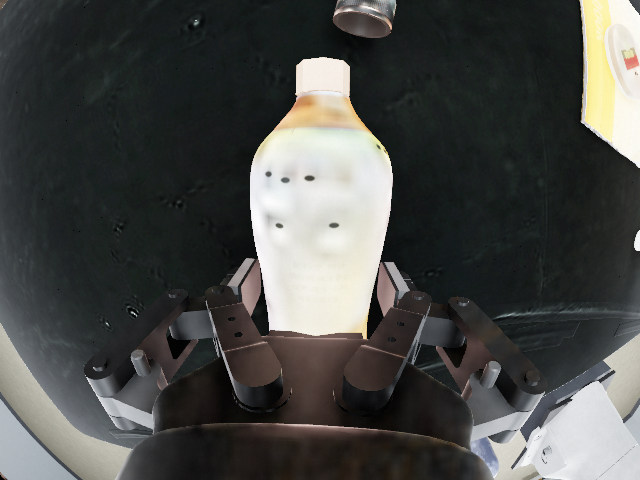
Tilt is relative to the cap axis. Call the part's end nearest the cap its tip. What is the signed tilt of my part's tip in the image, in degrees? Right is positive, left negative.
-11°
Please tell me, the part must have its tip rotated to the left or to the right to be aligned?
To the right.
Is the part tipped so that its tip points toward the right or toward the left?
Its tip points toward the left.
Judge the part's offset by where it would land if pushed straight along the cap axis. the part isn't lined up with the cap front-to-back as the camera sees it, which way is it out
forward, toward the camera
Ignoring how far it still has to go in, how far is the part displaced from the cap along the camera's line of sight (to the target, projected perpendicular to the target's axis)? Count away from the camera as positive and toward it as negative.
-8.4 mm
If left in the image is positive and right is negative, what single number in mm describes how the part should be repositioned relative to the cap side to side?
-14.0 mm
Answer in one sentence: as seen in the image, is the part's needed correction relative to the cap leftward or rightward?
Its needed correction is rightward.
